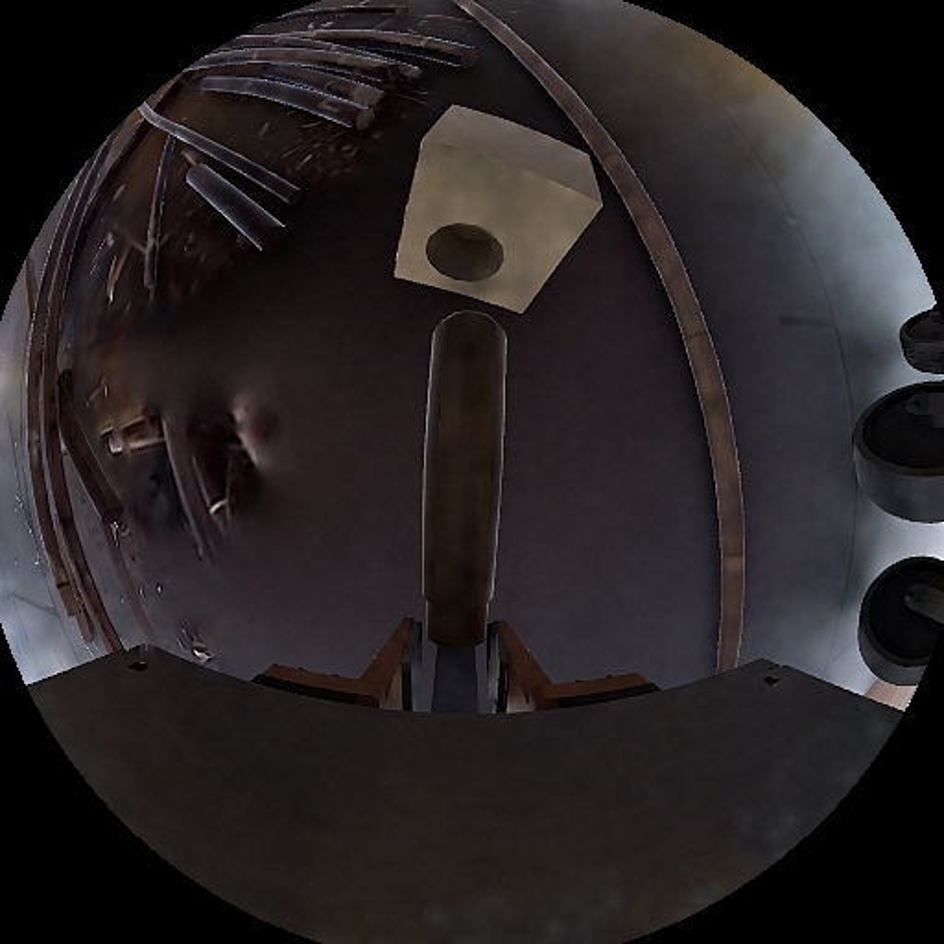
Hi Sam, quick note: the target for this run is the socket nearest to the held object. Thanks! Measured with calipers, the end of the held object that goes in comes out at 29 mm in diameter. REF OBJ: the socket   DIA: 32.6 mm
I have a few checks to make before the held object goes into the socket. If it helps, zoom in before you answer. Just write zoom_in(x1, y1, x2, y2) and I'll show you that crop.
zoom_in(180, 190, 690, 700)
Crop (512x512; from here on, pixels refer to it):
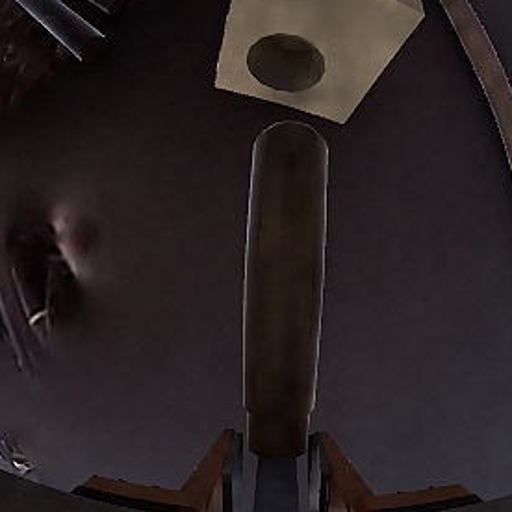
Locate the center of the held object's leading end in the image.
[291, 134]
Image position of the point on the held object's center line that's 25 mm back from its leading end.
[288, 190]
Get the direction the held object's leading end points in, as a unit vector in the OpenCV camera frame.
[0.04, -0.99, 0.12]
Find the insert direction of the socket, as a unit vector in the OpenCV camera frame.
[0.14, -0.96, 0.26]
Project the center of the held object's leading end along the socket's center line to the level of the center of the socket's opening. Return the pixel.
[299, 92]
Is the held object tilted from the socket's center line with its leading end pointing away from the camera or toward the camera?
Toward
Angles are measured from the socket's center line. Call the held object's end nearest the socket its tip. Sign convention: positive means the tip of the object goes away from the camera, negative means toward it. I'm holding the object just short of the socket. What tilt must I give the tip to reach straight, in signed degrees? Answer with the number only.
7
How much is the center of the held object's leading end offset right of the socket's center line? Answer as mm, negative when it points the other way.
8
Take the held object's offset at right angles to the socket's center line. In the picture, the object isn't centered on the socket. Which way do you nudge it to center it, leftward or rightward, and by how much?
Leftward, 8 mm
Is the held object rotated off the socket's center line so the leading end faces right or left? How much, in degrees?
7 degrees left
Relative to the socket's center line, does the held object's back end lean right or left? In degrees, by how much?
7 degrees right
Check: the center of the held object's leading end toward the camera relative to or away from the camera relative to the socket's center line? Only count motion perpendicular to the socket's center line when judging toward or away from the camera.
Away
